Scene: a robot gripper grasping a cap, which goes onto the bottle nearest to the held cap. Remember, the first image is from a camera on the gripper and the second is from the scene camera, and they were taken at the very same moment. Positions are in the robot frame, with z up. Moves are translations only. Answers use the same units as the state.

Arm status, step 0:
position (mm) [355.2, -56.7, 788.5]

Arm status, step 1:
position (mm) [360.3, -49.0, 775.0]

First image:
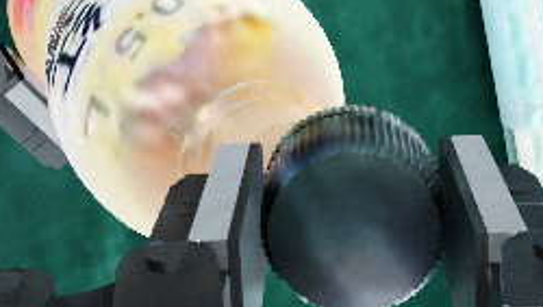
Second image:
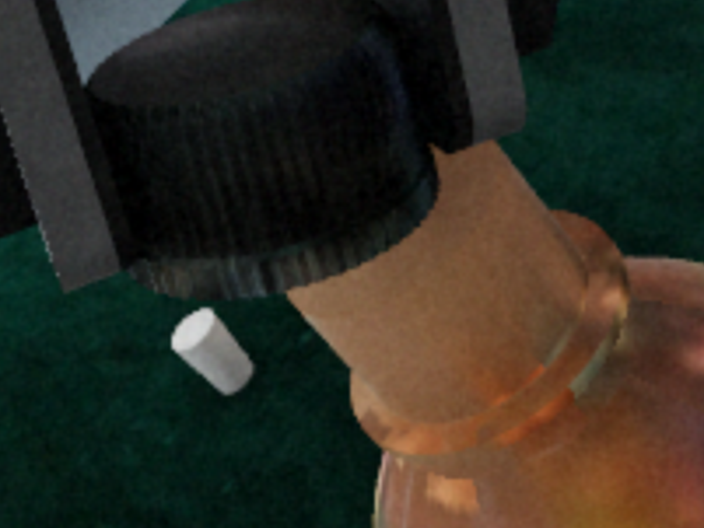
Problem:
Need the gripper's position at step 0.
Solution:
[355.2, -56.7, 788.5]
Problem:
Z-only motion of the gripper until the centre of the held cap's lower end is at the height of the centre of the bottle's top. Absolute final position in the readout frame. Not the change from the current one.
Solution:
[360.3, -49.0, 766.2]
